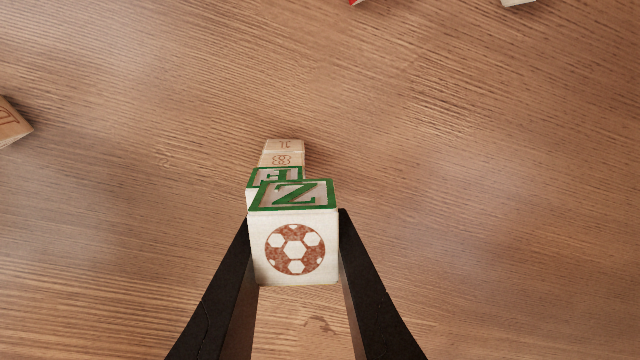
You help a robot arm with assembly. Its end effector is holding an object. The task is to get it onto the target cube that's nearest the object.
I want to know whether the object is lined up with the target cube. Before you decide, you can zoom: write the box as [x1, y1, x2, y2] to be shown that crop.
[180, 90, 390, 300]
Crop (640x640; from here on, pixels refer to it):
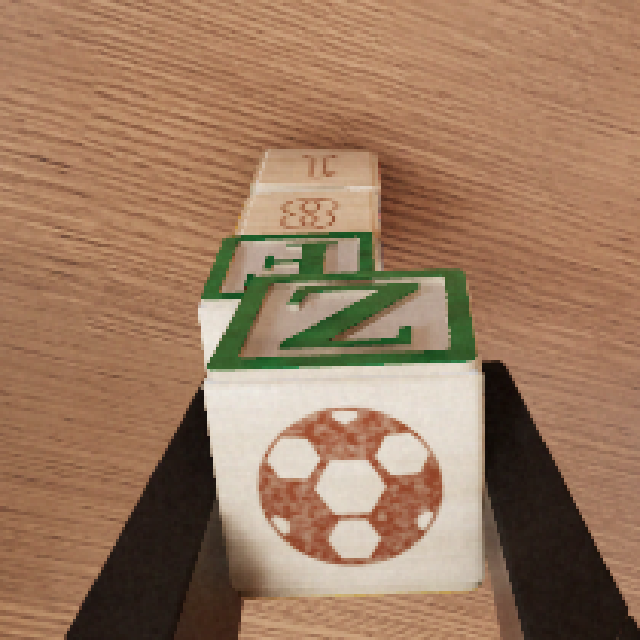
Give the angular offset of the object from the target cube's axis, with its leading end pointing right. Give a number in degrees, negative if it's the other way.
4
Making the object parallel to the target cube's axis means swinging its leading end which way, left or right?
left
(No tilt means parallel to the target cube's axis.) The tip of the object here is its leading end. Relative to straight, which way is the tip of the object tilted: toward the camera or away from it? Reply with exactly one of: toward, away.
away
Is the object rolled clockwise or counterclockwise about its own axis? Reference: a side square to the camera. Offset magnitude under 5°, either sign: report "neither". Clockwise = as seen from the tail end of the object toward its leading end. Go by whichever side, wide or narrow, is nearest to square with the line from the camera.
counterclockwise
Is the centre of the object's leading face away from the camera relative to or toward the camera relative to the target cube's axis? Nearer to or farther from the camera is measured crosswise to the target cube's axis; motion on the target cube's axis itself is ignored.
toward
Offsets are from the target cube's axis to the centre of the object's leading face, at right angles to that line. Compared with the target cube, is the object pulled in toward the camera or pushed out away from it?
Pulled in
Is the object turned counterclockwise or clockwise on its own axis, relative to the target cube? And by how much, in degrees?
counterclockwise, 1°
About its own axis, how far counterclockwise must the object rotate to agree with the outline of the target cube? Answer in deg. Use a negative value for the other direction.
-1
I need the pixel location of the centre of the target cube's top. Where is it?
x=294, y=376
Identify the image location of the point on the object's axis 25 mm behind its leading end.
x=353, y=465
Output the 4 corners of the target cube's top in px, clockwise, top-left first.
x=195, y=301, x=378, y=293, x=383, y=443, x=215, y=452
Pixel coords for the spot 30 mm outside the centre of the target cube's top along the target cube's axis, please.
x=281, y=488
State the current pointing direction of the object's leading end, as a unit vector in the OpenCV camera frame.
[-0.01, -0.34, 0.94]
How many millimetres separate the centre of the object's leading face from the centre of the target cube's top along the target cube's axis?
22 mm
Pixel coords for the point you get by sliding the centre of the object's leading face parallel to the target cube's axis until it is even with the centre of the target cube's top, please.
x=363, y=300
